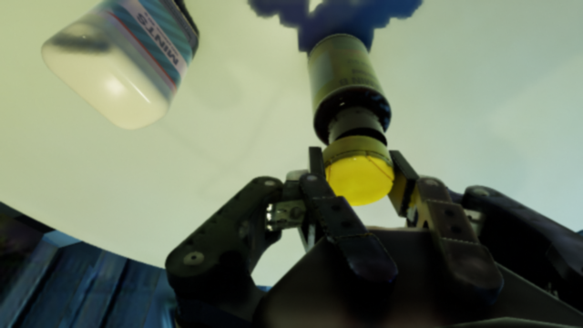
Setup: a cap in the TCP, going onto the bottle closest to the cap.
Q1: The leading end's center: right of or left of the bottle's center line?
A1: left
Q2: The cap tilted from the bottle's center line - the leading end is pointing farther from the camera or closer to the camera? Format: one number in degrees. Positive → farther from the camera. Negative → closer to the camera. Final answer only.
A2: 1
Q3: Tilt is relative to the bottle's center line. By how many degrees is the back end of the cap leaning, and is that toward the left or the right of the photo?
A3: 3°, toward the left.
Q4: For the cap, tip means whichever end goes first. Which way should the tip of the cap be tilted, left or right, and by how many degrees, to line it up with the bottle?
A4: Left, 3 degrees
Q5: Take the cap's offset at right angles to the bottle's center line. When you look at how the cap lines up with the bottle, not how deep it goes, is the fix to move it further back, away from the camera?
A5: No
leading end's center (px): (353, 162)
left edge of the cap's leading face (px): (320, 168)
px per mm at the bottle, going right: 1.8
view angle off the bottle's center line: 45 degrees
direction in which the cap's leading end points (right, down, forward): [0.05, -0.72, 0.69]
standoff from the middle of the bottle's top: 7.2 mm
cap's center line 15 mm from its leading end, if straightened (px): (358, 182)
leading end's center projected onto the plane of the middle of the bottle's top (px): (351, 153)
